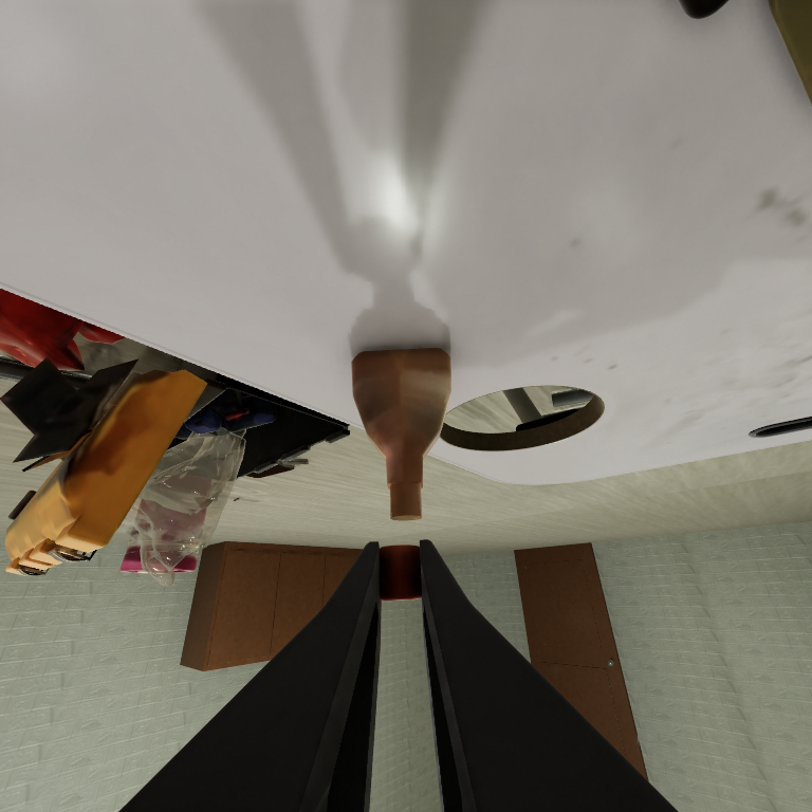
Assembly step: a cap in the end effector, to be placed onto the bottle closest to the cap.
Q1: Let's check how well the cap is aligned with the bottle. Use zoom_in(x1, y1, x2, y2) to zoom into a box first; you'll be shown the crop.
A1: zoom_in(310, 450, 460, 600)
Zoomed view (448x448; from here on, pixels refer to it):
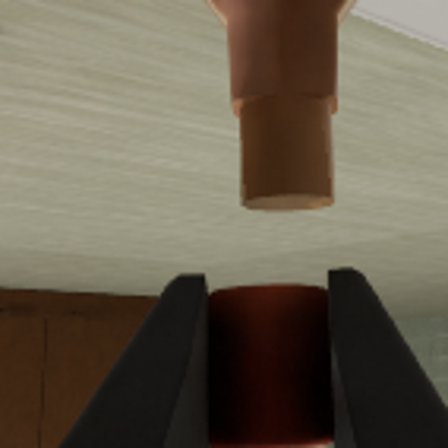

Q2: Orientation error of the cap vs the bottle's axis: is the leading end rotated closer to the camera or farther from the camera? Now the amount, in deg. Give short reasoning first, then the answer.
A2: If it were straight, the cap would be seen about 85° from end-on
It's seen about 84° from end-on
Its tail end leans 85 - 84 = 1° closer to the camera, so its leading end points farther from the camera
Final answer: 1 deg farther

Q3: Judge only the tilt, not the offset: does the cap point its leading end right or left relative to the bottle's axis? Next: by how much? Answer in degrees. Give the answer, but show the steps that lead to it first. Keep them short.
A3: Leading end at [267, 290]
10 mm back along its center line: [270, 406]
If it were straight, that would be at [270, 406]
The difference has a component of 0.3 px right
At about 10.9 px/mm, that's 0.3 / 10.9 = 0.0 mm
Its tail end leans asin(0.0 / 10) = 0° that way
Final answer: 0 deg

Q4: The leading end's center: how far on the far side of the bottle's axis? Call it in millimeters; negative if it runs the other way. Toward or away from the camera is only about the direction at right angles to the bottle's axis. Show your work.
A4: Leading end at [267, 290], bottle at [288, 203]
Gap along the axis ≈ 7.6 mm
Pushed straight on, it lands at [265, 207]
Its miss has a component of 2.8 px farther from the camera
Scale that way ≈ 1.72 px/mm
Offset = 2.8 / 1.72 = 1.6 mm
Final answer: 1.6

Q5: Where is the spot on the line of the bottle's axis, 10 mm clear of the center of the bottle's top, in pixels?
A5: [292, 314]

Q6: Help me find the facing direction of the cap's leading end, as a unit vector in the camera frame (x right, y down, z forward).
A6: [-0.04, -0.89, 0.45]
